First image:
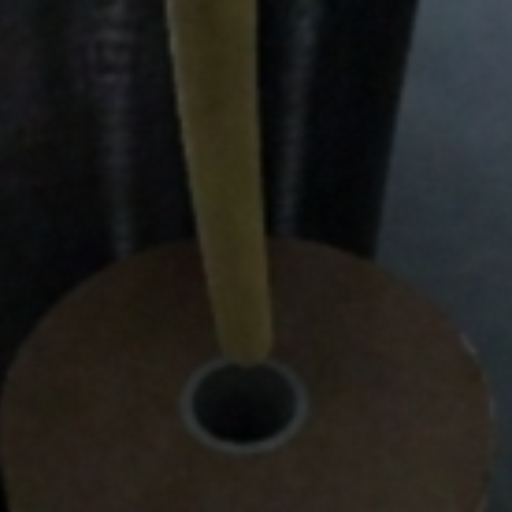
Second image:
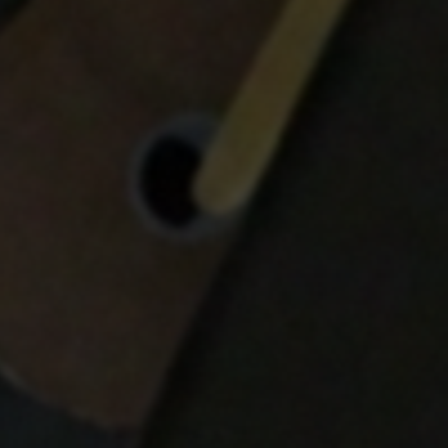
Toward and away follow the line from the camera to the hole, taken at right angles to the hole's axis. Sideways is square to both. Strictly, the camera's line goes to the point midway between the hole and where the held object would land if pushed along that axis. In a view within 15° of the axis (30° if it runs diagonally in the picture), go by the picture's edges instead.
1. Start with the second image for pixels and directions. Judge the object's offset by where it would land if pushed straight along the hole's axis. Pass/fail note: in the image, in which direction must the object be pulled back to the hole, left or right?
Left
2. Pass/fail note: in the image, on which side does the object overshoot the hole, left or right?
Right
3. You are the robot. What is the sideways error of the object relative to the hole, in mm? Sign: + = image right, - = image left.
+2 mm
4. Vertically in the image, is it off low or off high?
Low
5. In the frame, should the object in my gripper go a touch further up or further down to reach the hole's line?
up
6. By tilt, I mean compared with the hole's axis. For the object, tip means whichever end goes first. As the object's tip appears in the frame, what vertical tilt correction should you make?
Tip tilted up
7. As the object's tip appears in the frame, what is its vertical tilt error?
Tip tilted down
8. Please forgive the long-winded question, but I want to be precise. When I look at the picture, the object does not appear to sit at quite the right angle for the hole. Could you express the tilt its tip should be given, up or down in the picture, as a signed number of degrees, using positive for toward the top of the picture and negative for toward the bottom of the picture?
+6°
